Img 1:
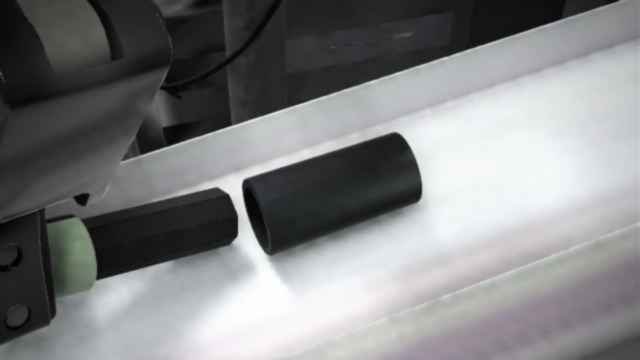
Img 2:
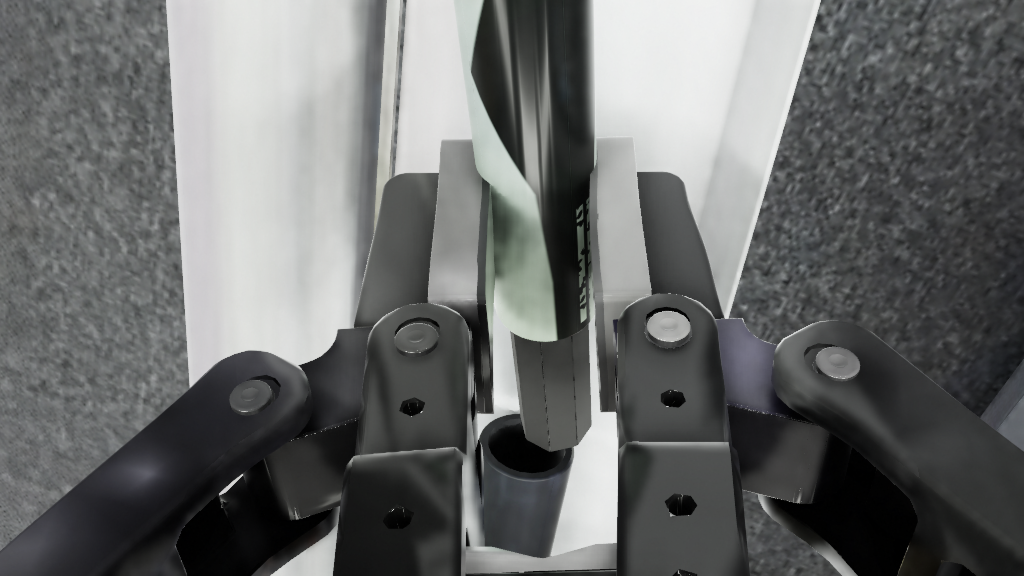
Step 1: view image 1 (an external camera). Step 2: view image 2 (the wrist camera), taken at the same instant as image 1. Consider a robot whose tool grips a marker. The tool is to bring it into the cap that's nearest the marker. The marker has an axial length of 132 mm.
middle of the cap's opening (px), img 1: (256, 217)
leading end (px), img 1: (223, 216)
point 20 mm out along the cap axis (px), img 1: (174, 245)
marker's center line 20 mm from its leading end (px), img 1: (147, 235)
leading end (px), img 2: (555, 420)
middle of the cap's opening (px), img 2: (526, 445)
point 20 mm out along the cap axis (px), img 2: (541, 365)
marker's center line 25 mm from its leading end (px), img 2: (550, 343)
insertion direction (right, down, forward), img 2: [-0.13, 0.81, 0.57]
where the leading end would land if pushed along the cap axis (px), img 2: (551, 445)
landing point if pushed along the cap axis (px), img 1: (249, 207)
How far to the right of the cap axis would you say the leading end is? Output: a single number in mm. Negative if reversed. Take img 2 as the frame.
4.6
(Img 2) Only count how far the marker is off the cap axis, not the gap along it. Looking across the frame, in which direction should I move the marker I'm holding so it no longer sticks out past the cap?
To the left.
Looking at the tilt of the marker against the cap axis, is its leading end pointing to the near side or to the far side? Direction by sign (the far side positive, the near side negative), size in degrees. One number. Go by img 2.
17
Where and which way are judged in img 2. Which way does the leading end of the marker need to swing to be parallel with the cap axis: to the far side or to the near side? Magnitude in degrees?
near side, 17°
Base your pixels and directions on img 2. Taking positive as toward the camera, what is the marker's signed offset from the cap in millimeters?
-1.1 mm
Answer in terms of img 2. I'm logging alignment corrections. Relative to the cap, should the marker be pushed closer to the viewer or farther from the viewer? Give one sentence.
It should be pushed closer to the viewer.
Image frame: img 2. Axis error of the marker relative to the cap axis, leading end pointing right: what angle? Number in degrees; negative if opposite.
9
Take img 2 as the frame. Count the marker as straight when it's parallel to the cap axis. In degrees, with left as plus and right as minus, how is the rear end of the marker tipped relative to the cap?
+9°
